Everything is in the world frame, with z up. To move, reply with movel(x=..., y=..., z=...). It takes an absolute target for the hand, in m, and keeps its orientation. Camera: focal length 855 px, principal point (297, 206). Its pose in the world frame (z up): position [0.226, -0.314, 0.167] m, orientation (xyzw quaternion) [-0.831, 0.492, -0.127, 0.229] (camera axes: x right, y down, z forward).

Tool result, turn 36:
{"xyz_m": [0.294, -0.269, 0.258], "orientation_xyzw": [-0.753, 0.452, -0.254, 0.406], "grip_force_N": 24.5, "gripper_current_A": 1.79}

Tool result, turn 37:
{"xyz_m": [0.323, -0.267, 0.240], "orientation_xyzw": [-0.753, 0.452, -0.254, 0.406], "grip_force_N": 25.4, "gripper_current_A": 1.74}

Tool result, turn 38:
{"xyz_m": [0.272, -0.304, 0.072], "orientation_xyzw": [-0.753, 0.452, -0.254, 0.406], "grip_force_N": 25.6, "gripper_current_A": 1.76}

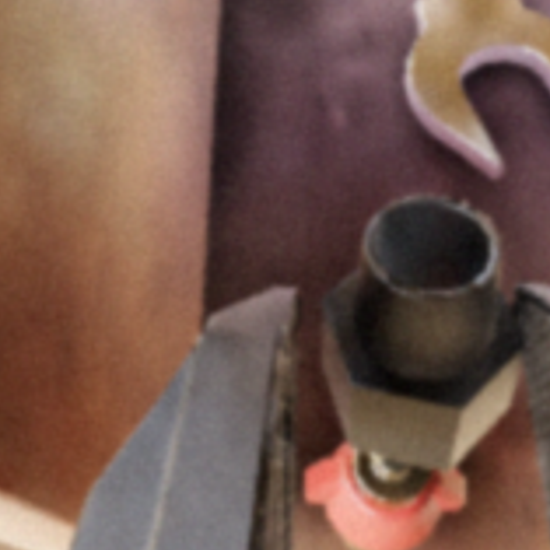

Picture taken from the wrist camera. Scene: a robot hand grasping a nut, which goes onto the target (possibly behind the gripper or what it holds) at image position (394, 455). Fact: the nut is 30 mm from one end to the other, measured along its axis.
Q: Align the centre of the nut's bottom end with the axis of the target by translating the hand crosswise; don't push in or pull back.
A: movel(x=0.264, y=-0.305, z=0.072)
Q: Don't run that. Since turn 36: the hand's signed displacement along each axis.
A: [-0.022, -0.035, -0.186]
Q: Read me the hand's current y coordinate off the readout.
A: -0.304 m
